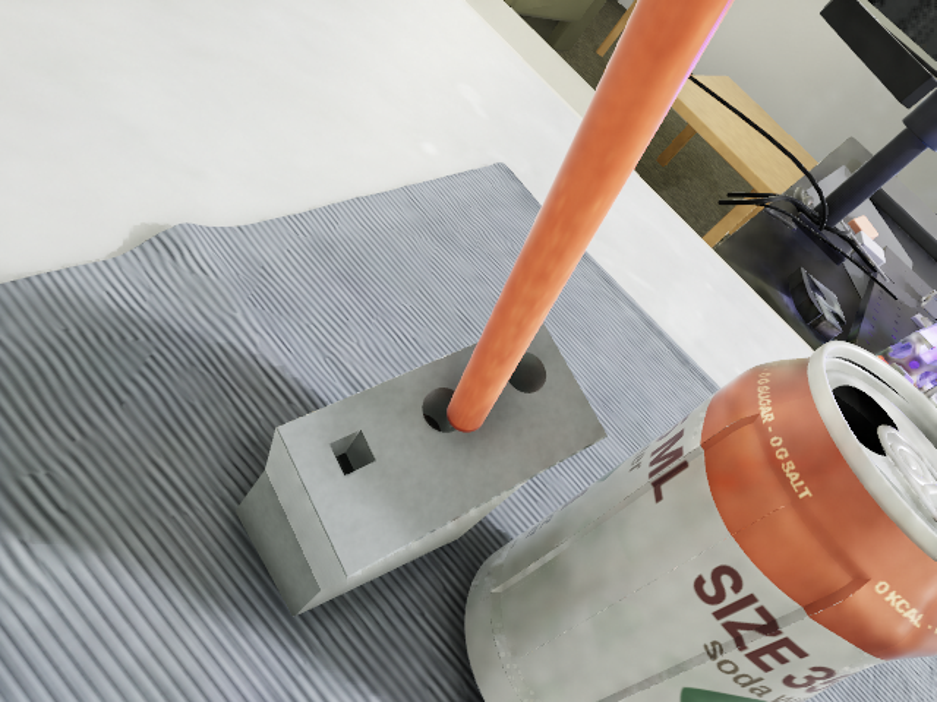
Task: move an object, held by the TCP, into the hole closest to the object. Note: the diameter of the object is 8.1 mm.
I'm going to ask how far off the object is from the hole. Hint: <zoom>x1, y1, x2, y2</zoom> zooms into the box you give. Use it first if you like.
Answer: <zoom>400, 330, 560, 490</zoom>
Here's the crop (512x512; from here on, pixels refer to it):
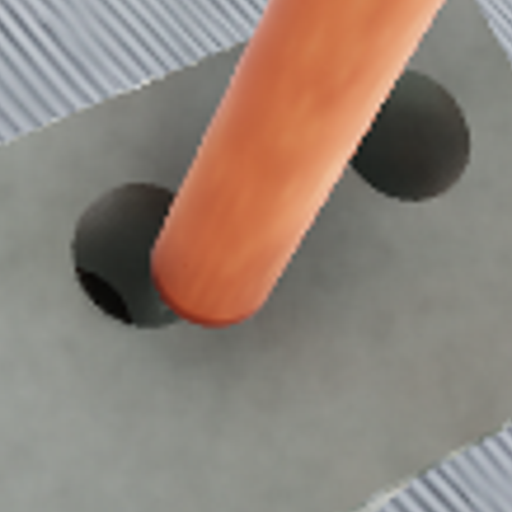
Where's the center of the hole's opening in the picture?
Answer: [145, 254]
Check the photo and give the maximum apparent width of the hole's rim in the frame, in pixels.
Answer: 150 px
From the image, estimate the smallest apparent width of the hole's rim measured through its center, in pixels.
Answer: 138 px
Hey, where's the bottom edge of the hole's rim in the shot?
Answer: [144, 327]
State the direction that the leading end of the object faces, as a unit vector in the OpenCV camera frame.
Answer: [-0.22, 0.49, 0.84]
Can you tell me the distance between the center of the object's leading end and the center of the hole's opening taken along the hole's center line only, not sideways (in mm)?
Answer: 0.7 mm
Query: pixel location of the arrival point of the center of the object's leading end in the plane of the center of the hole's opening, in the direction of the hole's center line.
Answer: [205, 276]
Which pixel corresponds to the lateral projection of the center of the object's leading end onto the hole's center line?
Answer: [148, 251]
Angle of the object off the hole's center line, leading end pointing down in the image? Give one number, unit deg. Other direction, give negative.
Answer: 8
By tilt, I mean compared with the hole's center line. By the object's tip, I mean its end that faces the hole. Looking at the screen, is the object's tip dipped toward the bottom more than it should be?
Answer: Yes
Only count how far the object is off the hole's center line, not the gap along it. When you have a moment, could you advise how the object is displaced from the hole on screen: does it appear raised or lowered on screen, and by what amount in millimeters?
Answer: Lowered, 1.1 mm
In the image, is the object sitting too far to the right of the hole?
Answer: Yes
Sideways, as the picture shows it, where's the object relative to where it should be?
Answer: Too far right
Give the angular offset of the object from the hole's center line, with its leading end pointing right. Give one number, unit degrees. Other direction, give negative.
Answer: 5
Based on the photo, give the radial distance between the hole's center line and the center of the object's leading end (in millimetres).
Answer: 4.3 mm
